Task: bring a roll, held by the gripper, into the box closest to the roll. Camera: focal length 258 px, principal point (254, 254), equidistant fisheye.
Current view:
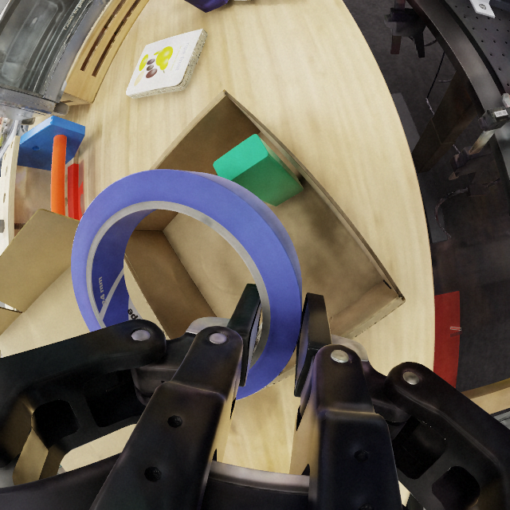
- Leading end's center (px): (189, 285)
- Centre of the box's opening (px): (216, 254)
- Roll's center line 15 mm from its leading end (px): (175, 298)
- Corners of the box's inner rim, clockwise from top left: (226, 92), (401, 294), (215, 404), (109, 229)
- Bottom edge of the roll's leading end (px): (218, 371)
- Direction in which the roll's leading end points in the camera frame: [0.16, -0.27, 0.95]
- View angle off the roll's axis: 33°
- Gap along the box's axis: 40.8 mm
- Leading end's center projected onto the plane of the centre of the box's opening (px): (229, 275)

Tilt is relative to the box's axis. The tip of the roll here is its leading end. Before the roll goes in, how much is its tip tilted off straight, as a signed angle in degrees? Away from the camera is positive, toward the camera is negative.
+10°

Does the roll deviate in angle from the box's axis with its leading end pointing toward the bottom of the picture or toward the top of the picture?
Up

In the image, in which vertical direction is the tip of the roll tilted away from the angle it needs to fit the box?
Up

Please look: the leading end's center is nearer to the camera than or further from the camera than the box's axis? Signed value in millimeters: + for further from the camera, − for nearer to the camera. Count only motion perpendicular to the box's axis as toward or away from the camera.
-6.4

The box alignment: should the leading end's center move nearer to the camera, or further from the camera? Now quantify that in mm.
6.4 mm further

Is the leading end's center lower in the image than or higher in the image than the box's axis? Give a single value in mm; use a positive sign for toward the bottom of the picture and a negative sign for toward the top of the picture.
+13.9

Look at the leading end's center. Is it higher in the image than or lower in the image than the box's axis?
Lower
